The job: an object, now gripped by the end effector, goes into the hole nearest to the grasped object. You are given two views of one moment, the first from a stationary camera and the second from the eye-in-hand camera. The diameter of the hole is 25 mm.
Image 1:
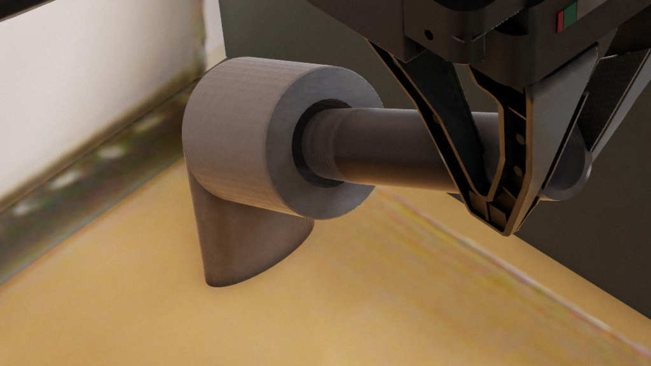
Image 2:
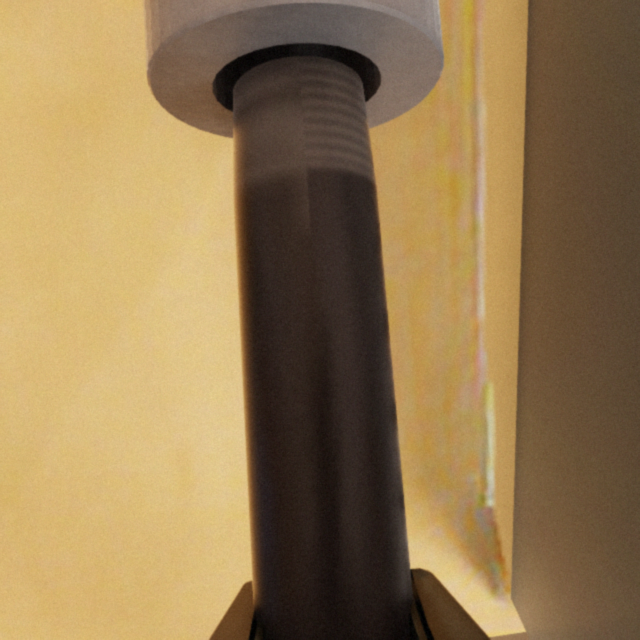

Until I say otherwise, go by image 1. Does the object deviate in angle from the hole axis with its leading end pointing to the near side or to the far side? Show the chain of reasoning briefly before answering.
Leading end at (330, 143)
50 mm back along its center line: (439, 151)
If it were straight, that would be at (444, 162)
The difference has a component of 6.3 px to the near side
At about 3.0 px/mm, that's 6.3 / 3.0 = 2.1 mm
Its rear end leans asin(2.1 / 50) = 2° that way, so its leading end points to the far side
=> Far side
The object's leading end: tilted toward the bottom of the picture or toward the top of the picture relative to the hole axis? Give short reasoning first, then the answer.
Leading end at (330, 143)
50 mm back along its center line: (439, 151)
If it were straight, that would be at (444, 162)
The difference has a component of 10.4 px toward the top of the picture
At about 3.9 px/mm, that's 10.4 / 3.9 = 2.7 mm
Its rear end leans asin(2.7 / 50) = 3° that way, so its leading end points toward the bottom of the picture
=> Down
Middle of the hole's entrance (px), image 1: (328, 143)
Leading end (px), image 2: (298, 93)
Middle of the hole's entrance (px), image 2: (297, 88)
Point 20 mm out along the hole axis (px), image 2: (306, 219)
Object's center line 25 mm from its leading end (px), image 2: (309, 256)
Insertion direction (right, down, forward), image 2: [-0.07, -0.99, 0.09]
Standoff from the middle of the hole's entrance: 0.8 mm
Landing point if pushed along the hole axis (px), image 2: (297, 88)
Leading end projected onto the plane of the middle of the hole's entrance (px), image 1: (328, 143)
